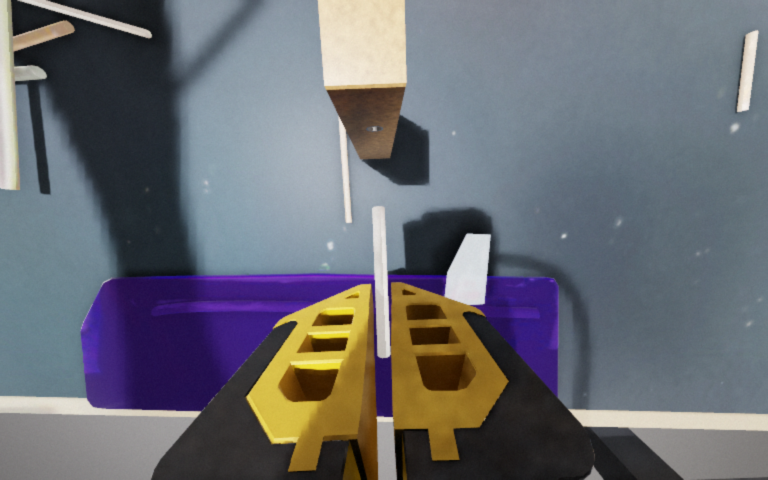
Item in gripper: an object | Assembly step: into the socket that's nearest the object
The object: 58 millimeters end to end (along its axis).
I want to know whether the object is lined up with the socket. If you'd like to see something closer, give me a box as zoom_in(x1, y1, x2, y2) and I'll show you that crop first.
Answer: zoom_in(230, 70, 470, 310)
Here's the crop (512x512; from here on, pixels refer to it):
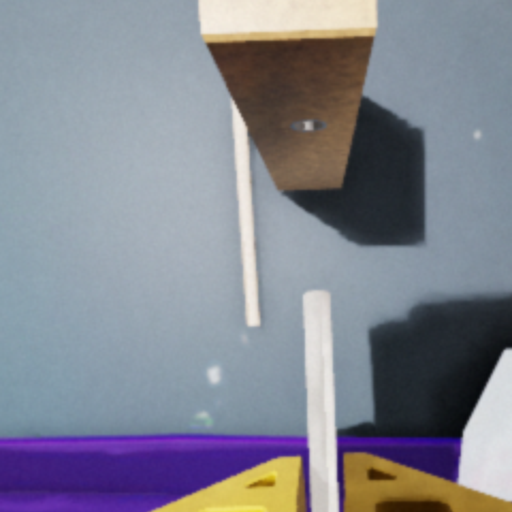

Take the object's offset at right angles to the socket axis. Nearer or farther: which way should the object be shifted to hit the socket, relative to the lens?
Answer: Farther

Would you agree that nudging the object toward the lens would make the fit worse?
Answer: Yes

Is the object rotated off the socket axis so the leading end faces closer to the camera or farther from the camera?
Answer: Farther

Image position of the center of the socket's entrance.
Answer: (308, 125)

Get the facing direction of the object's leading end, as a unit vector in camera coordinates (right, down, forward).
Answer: [-0.04, -1.00, 0.07]

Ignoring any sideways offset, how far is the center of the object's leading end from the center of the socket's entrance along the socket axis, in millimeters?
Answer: 31.0 mm

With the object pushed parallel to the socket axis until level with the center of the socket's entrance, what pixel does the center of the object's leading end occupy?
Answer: (308, 116)

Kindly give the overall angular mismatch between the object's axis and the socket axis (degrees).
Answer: 13.3
